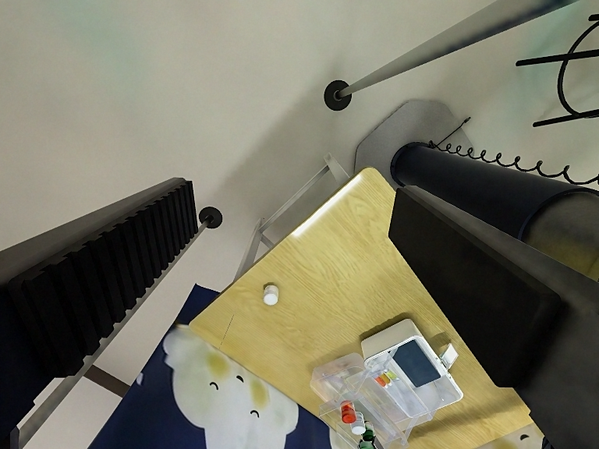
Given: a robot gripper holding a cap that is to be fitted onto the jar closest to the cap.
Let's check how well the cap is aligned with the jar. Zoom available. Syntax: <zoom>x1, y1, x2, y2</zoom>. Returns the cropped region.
<zoom>290, 349, 390, 449</zoom>
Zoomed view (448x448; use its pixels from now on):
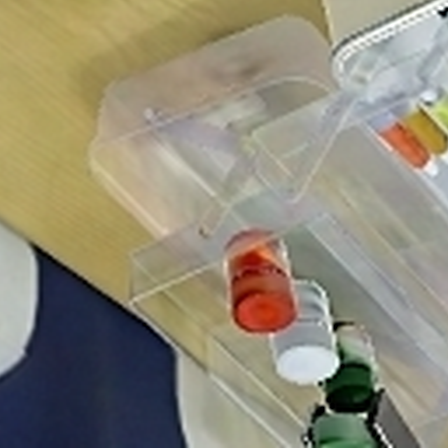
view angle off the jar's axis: 63 deg
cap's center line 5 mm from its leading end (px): (346, 437)
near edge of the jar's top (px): (348, 384)
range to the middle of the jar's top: 83.0 cm
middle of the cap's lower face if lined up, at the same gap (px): (358, 429)
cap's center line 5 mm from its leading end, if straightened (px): (348, 436)
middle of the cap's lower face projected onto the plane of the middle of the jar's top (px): (339, 395)

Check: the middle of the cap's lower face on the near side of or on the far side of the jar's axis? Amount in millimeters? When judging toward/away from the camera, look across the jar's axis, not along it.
Unclear from this view: probably between 14 mm to the near side and 0 mm. A closer look or another angle would help.
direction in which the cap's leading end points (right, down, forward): [0.10, -0.56, 0.82]
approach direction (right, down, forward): [0.00, -0.39, 0.92]

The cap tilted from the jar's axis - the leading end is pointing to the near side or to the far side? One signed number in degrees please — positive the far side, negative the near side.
-10

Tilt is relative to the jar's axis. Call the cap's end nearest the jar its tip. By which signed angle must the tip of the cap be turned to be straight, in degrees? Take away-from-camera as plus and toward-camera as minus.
+10°
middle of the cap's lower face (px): (345, 425)
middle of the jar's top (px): (352, 400)
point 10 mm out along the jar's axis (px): (356, 421)
